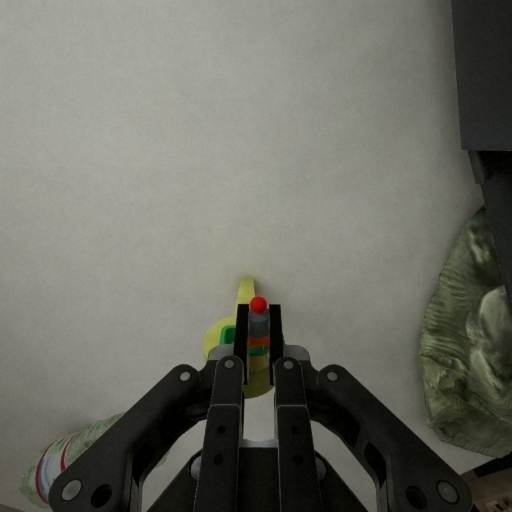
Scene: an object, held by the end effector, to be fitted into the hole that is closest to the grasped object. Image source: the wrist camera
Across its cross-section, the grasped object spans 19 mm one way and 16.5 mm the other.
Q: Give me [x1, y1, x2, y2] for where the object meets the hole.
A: [180, 280, 320, 420]
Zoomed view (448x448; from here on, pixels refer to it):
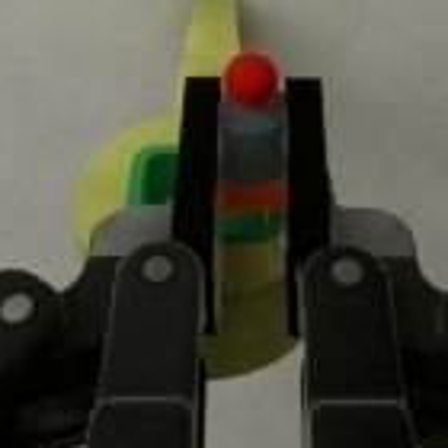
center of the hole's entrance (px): [204, 191]
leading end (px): [251, 184]
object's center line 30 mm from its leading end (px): [250, 60]
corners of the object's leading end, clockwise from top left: [201, 158], [293, 151], [305, 212], [205, 220]
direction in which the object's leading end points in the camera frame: [0.01, 0.86, 0.52]
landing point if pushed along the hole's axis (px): [251, 193]
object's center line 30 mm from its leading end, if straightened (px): [252, 53]

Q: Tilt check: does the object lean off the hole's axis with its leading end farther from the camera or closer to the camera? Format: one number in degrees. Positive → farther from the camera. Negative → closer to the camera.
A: 4

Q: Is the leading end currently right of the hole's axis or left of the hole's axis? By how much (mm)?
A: right, 8.9 mm

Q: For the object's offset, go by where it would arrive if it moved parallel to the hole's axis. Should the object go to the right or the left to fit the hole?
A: It should go to the left.

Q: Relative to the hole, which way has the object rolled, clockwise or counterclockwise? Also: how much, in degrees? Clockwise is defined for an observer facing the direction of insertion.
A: counterclockwise, 5°

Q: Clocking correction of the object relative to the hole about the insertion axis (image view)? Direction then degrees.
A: CW 5 deg
